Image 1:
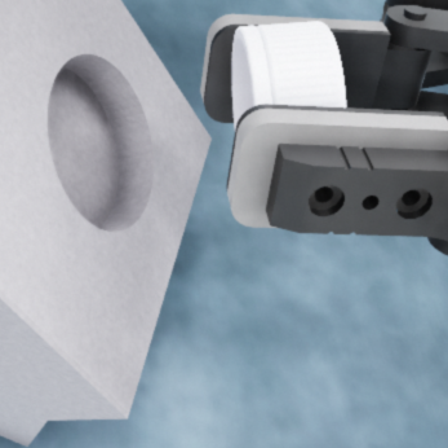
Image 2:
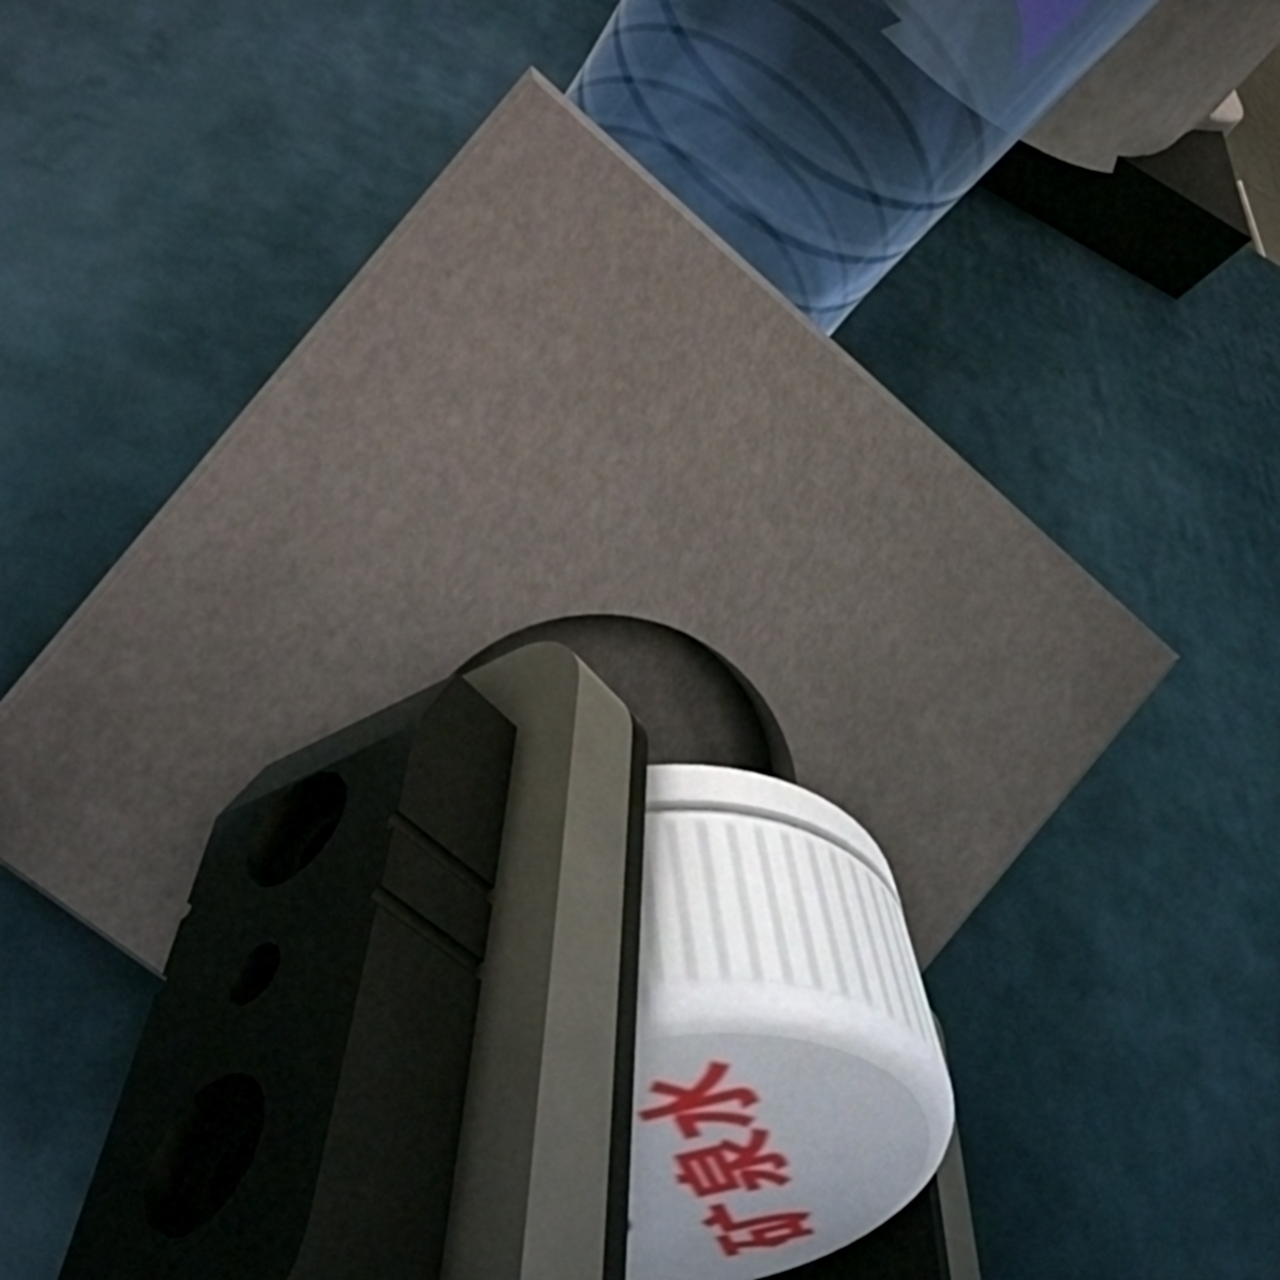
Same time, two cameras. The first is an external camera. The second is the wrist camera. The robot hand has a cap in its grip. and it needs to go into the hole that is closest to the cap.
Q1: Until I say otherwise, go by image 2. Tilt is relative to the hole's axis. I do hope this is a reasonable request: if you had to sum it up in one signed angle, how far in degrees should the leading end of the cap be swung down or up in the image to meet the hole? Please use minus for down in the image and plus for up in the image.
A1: -34°

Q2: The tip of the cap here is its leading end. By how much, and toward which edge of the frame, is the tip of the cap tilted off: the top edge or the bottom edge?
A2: 34° toward the top edge

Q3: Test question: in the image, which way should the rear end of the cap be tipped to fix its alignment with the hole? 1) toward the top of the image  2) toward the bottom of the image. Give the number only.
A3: 1
